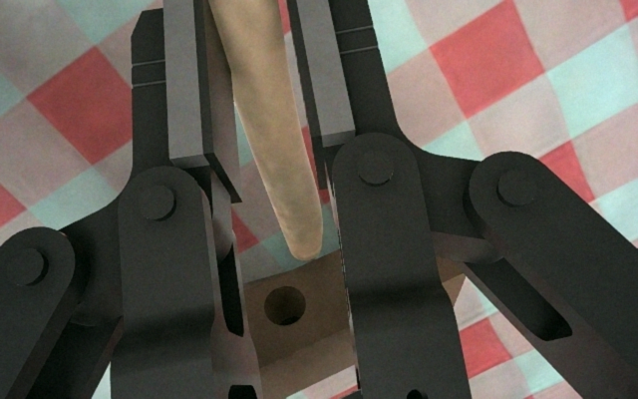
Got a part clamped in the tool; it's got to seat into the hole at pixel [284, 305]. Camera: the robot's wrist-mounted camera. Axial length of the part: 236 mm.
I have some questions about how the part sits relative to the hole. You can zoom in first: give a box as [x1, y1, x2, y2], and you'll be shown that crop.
[210, 130, 450, 370]
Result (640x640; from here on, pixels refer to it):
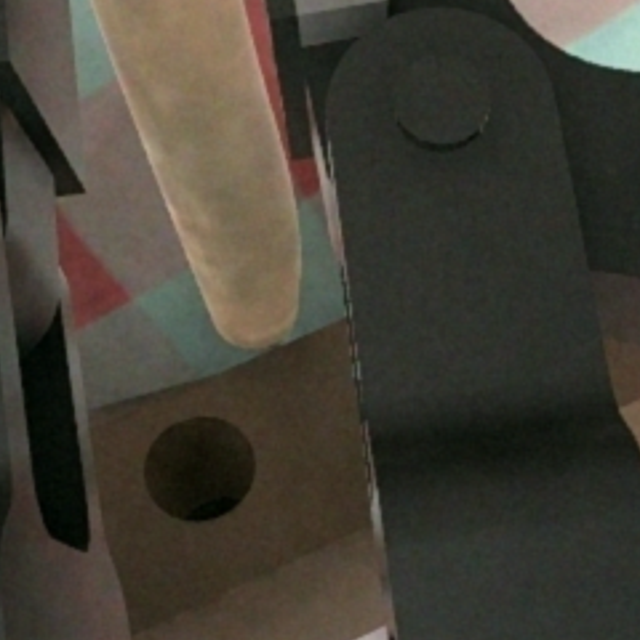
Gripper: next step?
Tilt the part's rear end 4° farther from the camera, pivoting on its leading end. Shift the part 13.2 mm left and 17.0 mm closer to the camera. Then guide it straight in.
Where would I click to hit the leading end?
(255, 309)
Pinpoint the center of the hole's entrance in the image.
(199, 467)
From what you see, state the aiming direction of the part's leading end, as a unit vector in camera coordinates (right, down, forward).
[0.06, 0.47, 0.88]
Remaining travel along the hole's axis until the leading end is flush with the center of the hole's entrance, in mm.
10.9 mm
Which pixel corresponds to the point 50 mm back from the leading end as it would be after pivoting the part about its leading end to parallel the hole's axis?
(217, 107)
